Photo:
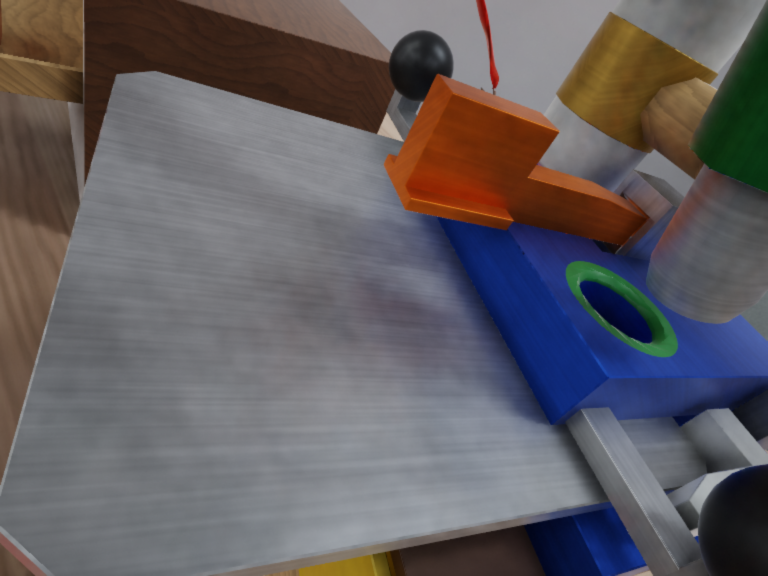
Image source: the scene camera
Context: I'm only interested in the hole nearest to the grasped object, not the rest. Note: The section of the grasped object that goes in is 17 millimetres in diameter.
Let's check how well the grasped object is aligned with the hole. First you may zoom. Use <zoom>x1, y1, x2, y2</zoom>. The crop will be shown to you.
<zoom>418, 140, 768, 490</zoom>
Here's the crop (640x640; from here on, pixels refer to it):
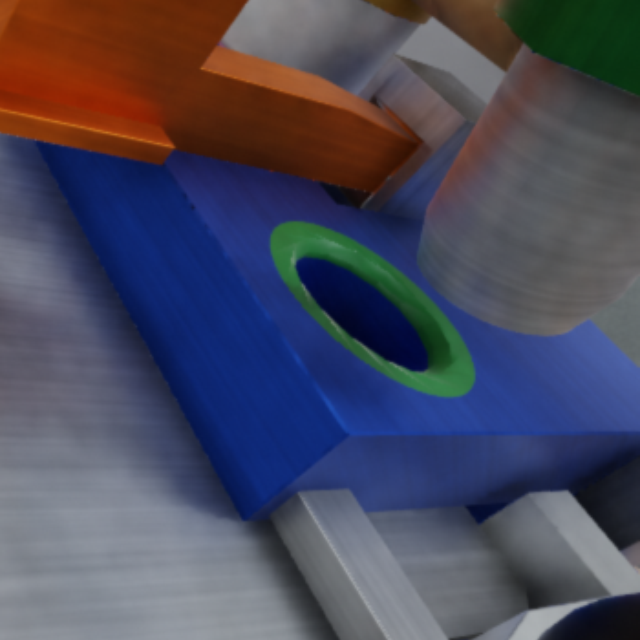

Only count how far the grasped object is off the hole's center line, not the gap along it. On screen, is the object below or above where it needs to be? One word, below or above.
below

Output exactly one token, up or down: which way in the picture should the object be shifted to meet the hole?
up

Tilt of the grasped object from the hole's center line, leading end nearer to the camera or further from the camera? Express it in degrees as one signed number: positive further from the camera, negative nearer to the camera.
10

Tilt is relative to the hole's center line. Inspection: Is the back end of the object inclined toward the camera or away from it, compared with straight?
The back end is inclined 10° toward the camera.

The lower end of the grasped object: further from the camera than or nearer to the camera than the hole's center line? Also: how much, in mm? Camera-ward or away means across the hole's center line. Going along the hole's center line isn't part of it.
8.4 mm nearer
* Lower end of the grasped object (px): (493, 287)
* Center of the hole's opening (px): (370, 302)
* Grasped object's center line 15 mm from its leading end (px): (587, 152)
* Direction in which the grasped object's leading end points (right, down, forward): [-0.13, 0.78, 0.61]
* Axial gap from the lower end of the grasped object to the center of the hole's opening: 12.6 mm
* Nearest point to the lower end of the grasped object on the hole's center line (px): (454, 223)
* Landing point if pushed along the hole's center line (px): (397, 367)
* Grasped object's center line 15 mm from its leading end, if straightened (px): (633, 168)
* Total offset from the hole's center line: 10.8 mm
